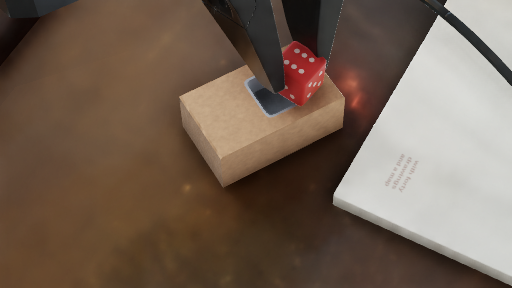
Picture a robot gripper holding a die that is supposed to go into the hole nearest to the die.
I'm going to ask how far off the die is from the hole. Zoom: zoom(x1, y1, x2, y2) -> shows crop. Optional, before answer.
zoom(190, 0, 380, 190)
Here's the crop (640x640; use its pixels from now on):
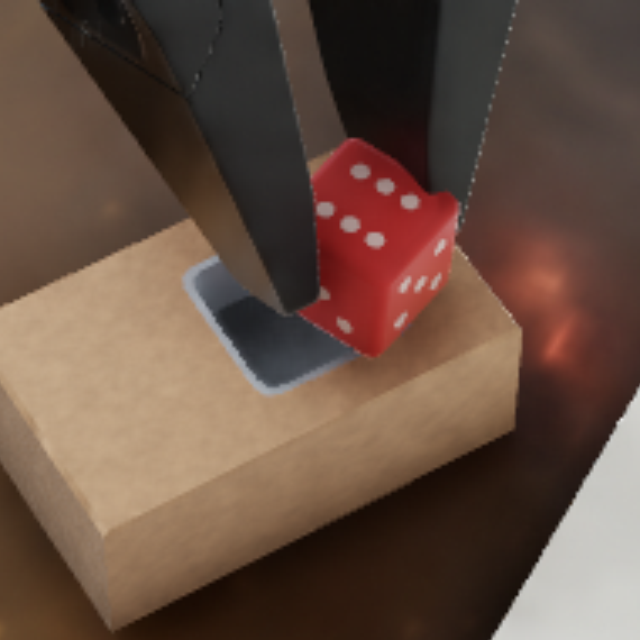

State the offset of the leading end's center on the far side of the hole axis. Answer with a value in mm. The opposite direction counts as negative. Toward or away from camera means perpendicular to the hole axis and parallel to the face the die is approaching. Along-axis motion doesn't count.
0.6

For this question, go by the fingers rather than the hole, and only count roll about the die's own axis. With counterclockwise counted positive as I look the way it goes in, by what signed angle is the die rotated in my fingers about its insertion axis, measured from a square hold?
19.5°

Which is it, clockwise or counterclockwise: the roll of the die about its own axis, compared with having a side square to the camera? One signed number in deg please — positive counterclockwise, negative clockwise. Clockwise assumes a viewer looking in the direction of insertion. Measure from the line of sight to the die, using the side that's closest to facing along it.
-30.6

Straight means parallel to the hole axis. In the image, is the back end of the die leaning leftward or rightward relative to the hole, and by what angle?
Rightward, 3.0°

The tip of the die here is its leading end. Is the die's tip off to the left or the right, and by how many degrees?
The left, 3.0°

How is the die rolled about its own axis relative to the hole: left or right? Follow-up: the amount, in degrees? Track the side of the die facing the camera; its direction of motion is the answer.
Right, 23.1°

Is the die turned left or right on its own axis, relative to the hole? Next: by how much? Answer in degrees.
Right, 23.1°
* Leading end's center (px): x=358, y=289
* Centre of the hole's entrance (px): x=295, y=300
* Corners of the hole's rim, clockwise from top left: x=184, y=277, x=323, y=210, x=408, y=324, x=267, y=393
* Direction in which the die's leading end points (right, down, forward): [-0.03, 0.54, 0.84]
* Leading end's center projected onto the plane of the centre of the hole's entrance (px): x=358, y=296
